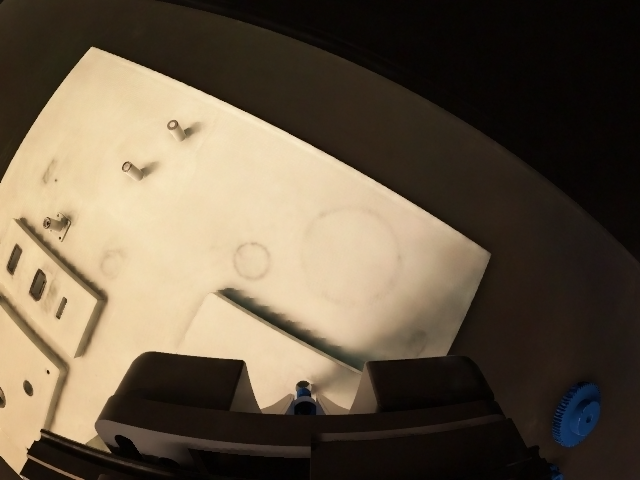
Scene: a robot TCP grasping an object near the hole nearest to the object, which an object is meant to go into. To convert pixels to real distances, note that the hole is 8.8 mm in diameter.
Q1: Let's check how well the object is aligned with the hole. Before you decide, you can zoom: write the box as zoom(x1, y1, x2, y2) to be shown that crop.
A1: zoom(250, 330, 350, 430)
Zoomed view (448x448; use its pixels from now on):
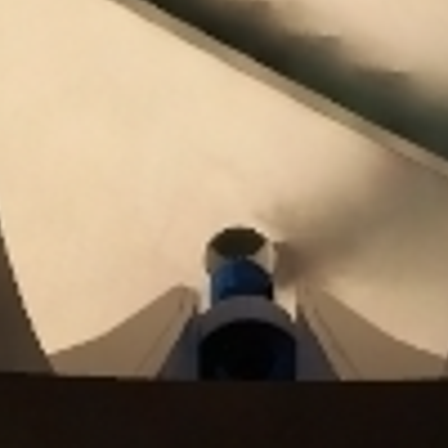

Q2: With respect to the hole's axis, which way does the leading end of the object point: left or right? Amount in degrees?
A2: Right, 0.3 degrees

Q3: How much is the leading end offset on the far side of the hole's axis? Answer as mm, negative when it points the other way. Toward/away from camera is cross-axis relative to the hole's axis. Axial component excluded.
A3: 2.1
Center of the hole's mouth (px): (239, 259)
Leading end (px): (241, 286)
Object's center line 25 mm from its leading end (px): (247, 360)
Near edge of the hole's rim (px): (236, 226)
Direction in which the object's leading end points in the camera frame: [-0.08, 0.13, 0.99]
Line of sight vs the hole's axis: 17.9 degrees
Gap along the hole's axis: 5.0 mm
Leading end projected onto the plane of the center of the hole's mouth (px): (239, 274)
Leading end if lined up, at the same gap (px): (241, 271)
